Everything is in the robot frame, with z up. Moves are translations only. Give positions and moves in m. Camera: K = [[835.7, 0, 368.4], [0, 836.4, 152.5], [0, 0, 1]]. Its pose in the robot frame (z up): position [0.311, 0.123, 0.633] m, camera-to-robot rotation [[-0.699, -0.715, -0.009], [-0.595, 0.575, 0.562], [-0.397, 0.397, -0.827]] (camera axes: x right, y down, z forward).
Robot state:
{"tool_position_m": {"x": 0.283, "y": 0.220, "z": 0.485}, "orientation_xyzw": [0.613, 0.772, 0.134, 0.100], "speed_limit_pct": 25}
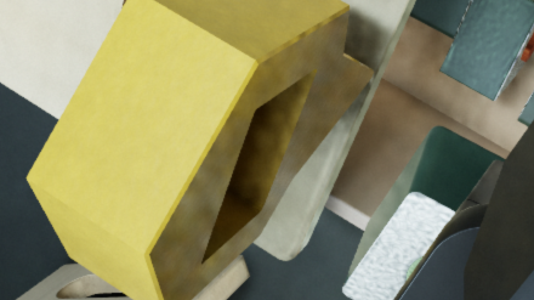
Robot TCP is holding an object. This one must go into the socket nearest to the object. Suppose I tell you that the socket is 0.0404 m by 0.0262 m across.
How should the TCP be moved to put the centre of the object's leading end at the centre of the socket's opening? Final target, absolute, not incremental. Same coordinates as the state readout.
{"x": 0.307, "y": 0.230, "z": 0.493}
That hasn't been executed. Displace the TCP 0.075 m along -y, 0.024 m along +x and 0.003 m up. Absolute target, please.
{"x": 0.307, "y": 0.145, "z": 0.488}
